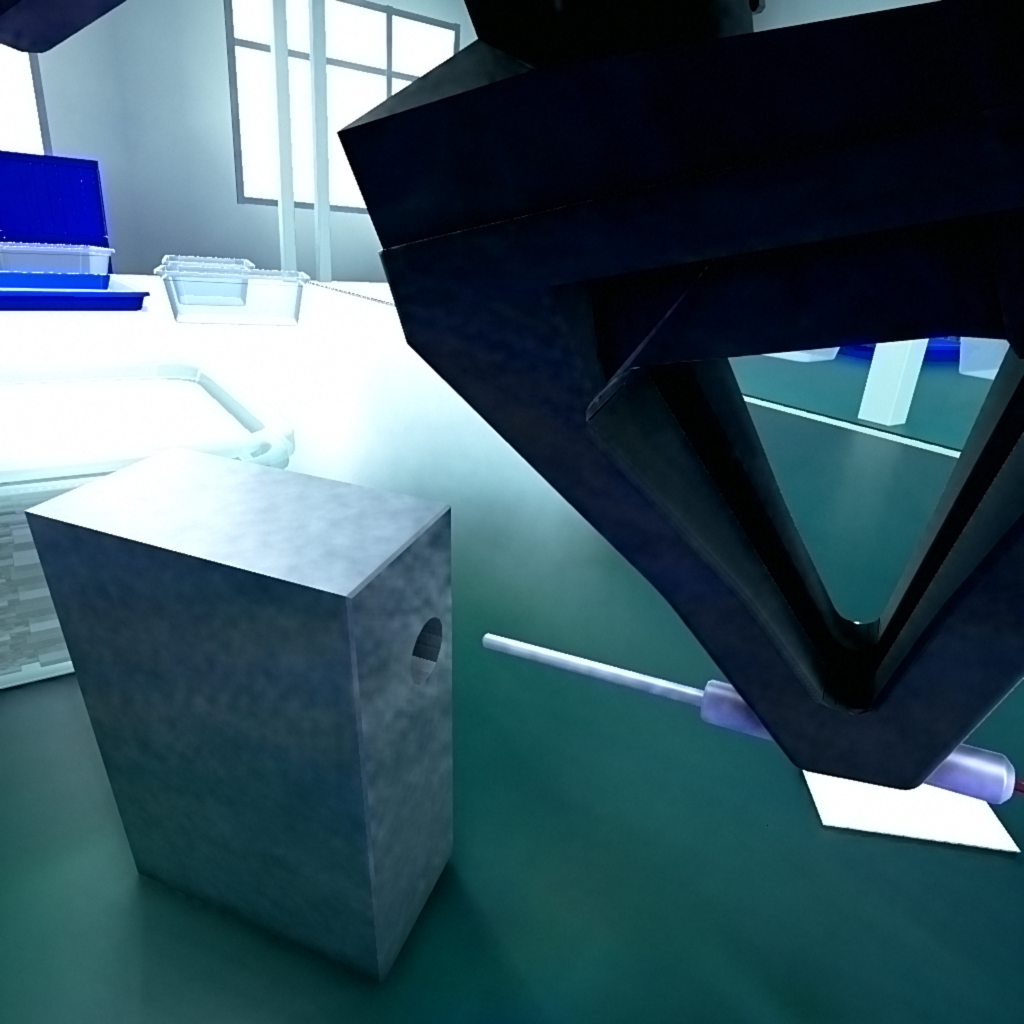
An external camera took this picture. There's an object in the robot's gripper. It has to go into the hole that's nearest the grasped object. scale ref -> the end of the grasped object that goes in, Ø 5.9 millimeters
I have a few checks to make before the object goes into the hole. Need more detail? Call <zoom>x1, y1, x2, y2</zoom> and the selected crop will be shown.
<zoom>380, 450, 720, 790</zoom>
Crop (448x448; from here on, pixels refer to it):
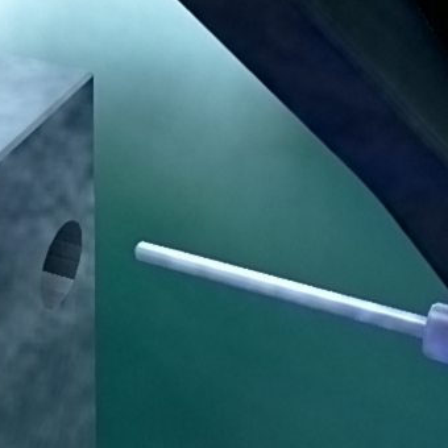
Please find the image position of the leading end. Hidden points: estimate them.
(137, 249)
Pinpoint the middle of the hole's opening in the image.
(62, 264)
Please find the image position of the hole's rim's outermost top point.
(75, 219)
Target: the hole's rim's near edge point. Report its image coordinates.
(44, 260)
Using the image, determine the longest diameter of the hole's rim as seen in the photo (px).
93
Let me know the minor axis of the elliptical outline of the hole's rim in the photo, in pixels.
34
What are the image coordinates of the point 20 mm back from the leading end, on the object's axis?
(286, 291)
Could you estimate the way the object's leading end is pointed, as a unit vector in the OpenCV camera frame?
[-0.89, -0.16, 0.44]
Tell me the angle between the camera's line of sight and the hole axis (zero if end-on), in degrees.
68.0
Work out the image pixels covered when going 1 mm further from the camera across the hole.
2.9
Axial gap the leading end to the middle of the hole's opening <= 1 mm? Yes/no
No
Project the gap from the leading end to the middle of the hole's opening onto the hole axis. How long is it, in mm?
9.8 mm
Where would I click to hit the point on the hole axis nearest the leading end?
(131, 284)
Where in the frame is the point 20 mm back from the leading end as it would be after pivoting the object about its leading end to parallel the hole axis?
(291, 291)
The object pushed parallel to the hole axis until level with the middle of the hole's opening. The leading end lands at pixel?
(67, 231)
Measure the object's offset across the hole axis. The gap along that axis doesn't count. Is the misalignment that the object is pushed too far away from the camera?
No
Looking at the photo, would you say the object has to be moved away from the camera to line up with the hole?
Yes
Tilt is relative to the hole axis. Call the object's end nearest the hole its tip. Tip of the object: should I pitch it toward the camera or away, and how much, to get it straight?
Toward, 7.9°
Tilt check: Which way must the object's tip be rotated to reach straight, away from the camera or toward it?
The tip must be rotated 7.9° toward the camera.
